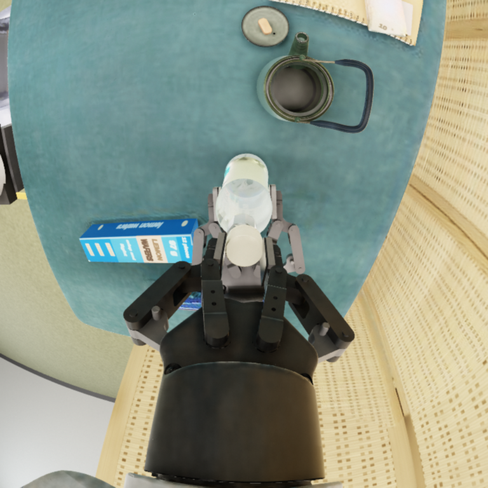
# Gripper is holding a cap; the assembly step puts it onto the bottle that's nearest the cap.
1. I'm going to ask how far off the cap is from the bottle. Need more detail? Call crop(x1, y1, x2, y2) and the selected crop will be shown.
crop(210, 170, 310, 270)
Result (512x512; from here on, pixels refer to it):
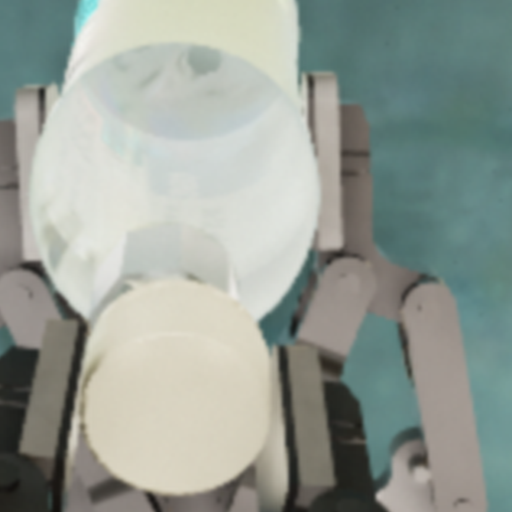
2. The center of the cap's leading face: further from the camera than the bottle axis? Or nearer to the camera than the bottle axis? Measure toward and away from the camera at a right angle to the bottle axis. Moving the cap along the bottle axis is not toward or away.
Further
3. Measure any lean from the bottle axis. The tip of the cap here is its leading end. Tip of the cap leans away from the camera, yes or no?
Yes
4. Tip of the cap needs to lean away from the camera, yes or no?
No
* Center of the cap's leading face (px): [176, 358]
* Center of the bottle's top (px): [163, 332]
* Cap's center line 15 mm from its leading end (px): [174, 406]
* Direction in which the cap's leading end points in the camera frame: [0.02, -0.51, 0.86]
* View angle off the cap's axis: 29.9°
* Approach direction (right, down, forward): [0.03, -0.57, 0.82]
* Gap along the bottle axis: 0.3 cm
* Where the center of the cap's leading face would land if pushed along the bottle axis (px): [177, 350]
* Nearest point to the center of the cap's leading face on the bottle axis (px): [162, 340]
